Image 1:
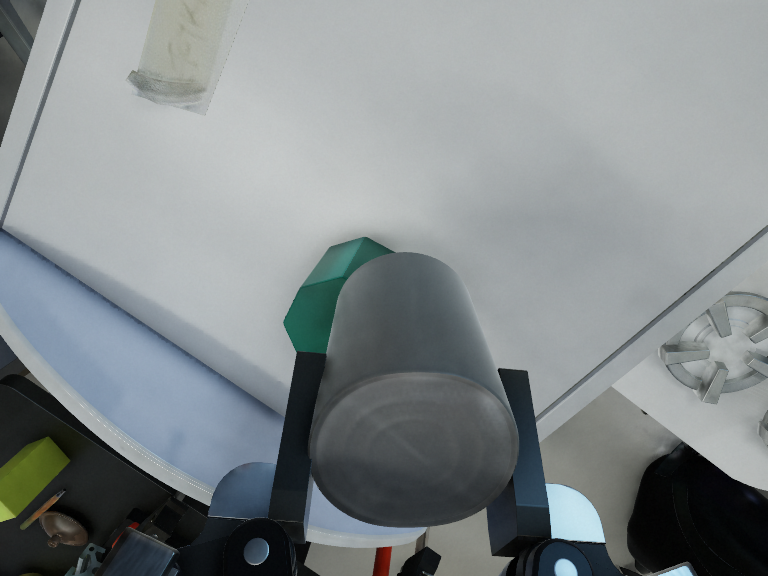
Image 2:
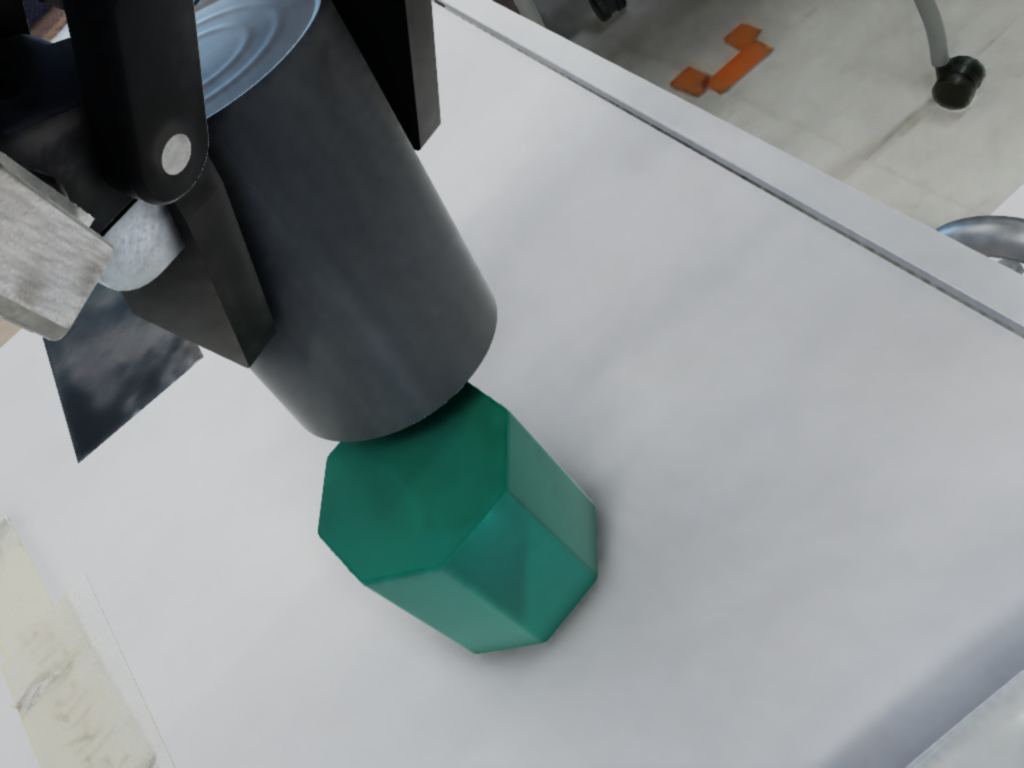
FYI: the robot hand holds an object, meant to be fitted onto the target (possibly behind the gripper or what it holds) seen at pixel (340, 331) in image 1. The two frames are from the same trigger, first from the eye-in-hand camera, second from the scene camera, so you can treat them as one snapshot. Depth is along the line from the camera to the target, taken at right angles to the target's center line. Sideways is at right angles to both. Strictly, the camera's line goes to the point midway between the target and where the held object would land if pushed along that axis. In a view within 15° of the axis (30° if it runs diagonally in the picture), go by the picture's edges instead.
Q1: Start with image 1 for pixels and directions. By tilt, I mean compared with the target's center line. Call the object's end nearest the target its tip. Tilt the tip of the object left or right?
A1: Right
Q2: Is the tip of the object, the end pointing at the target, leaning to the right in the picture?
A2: No
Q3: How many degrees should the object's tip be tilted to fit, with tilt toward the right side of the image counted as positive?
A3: 8°
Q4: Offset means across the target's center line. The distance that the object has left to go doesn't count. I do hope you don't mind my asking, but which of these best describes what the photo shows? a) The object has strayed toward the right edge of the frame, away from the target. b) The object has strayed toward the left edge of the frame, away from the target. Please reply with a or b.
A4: a
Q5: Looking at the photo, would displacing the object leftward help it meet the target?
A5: Yes
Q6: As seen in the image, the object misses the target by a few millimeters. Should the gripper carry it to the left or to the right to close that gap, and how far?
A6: To the left, 17.5 mm
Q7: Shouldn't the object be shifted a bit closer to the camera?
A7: No
